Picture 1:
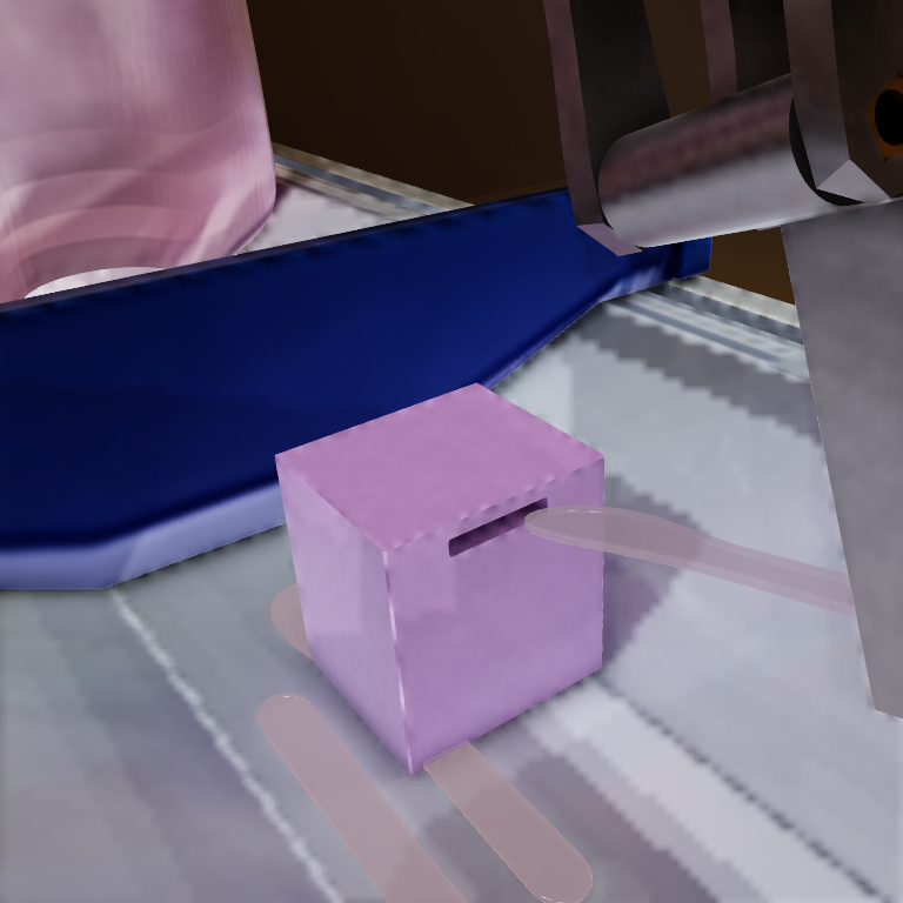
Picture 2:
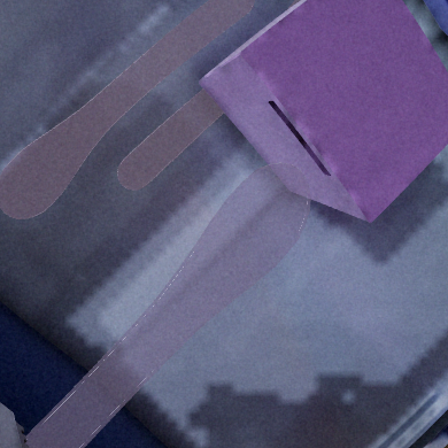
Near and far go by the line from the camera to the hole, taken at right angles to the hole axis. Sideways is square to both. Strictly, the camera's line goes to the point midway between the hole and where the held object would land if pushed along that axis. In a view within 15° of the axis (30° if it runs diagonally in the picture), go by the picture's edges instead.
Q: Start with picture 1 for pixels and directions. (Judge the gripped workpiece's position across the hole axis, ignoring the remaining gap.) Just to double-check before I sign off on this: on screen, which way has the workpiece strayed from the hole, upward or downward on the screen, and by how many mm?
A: Upward, 7.8 mm
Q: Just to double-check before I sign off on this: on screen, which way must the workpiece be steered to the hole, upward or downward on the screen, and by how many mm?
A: Downward, 7.8 mm
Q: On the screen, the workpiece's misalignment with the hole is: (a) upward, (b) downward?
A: (a) upward
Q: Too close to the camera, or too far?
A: Too far.
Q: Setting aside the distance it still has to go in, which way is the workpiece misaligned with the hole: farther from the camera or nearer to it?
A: Farther
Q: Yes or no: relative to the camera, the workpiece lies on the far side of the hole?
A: Yes
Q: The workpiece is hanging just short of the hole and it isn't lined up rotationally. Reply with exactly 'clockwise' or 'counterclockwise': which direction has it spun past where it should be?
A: clockwise
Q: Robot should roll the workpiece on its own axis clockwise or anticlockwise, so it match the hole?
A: anticlockwise
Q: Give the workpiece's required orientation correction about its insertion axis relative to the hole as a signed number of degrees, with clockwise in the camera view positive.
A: -12°
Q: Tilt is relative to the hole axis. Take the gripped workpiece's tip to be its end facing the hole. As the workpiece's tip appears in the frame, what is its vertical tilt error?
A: Tip tilted down
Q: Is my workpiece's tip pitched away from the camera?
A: Yes.
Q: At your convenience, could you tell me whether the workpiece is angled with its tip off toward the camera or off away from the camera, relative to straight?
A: Away
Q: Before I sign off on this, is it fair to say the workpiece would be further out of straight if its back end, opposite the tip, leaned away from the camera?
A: No
